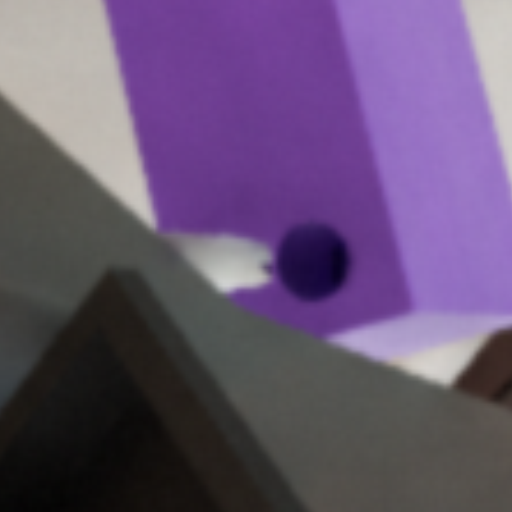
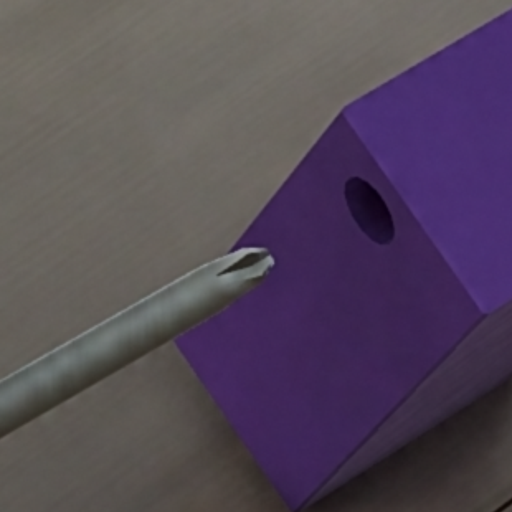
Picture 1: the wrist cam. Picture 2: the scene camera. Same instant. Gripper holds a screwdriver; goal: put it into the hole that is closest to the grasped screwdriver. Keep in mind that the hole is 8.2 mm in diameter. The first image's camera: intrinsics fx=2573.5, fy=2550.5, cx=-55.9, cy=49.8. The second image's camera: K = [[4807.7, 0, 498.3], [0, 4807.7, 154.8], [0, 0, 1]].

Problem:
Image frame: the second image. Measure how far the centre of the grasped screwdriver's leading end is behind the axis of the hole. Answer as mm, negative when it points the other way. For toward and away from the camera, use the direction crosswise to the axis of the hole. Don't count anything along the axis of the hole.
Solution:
-0.9

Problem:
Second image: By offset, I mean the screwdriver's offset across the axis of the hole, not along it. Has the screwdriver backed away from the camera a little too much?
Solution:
No

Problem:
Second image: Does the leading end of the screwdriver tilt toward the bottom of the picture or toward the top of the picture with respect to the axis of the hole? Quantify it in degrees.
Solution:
1° down
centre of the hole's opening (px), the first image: (312, 261)
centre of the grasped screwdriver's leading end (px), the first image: (265, 264)
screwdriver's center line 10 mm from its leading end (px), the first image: (217, 262)
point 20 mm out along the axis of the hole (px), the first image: (218, 255)
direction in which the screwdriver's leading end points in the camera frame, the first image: [0.55, 0.10, 0.83]
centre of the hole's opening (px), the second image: (369, 210)
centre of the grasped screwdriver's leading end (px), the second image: (269, 255)
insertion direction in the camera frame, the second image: [0.75, -0.45, 0.48]
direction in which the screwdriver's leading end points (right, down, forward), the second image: [0.76, -0.44, 0.48]
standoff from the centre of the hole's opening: 13.2 mm
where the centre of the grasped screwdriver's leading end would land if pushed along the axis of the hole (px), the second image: (365, 197)
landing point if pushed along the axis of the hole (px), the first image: (325, 268)
